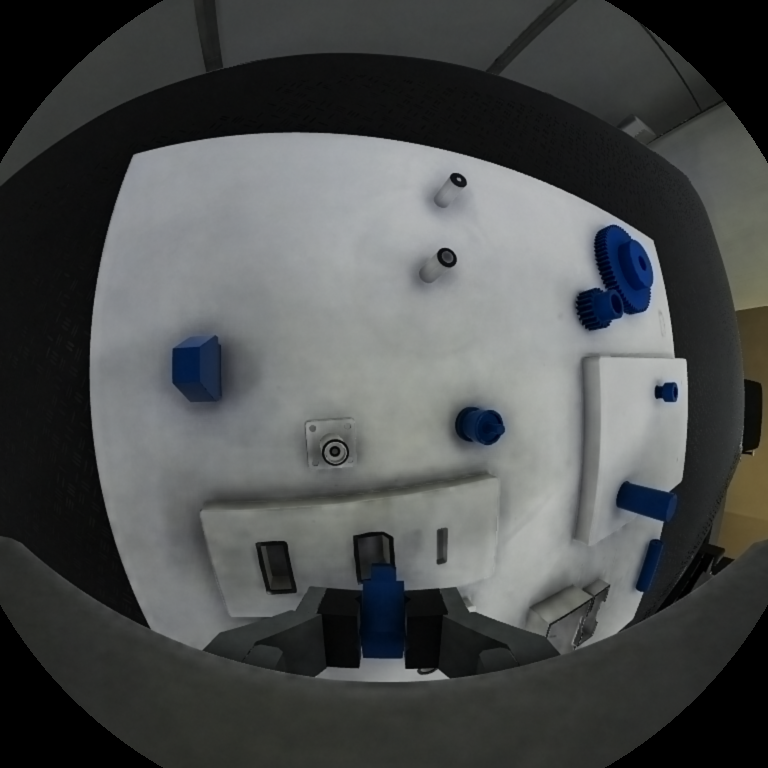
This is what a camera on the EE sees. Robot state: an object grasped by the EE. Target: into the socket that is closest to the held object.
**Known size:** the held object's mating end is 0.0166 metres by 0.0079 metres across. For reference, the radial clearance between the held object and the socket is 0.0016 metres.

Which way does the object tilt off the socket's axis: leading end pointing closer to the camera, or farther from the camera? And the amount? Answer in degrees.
13° closer
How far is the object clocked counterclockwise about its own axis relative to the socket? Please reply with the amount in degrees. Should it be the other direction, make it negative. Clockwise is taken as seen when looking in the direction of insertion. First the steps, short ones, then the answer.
Across its leading end, its midline runs from [372, 577] to [395, 578]
Matched to the socket, that would run from [372, 577] to [395, 577]
So it's rolled about 1° clockwise
So: -1
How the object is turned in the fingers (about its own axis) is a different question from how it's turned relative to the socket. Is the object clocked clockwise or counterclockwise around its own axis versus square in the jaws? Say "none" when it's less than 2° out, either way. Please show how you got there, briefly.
Across its leading end, its midline runs from [372, 577] to [395, 578]
Square in the fingers, that would run from [372, 577] to [395, 577]
So it's rolled about 0°
So: none
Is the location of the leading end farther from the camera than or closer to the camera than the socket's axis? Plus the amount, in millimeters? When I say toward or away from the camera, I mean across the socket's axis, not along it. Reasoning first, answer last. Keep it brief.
Leading end at [383, 578], socket at [375, 558]
Gap along the axis ≈ 13.2 mm
Pushed straight in, it lands at [375, 559]
Its miss has a component of 0.9 px farther from the camera
Scale that way ≈ 2.13 px/mm
Offset = 0.9 / 2.13 = 0.4 mm
So: 0.4 mm farther
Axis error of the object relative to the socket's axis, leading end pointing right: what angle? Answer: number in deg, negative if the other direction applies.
20
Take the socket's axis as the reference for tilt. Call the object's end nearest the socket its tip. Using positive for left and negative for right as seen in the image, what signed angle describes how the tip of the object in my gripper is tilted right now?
-20°
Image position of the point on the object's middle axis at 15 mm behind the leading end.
[383, 614]
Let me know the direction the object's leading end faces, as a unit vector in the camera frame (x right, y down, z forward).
[0.01, -0.30, 0.96]
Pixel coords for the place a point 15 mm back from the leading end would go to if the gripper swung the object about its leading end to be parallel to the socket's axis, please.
[396, 603]
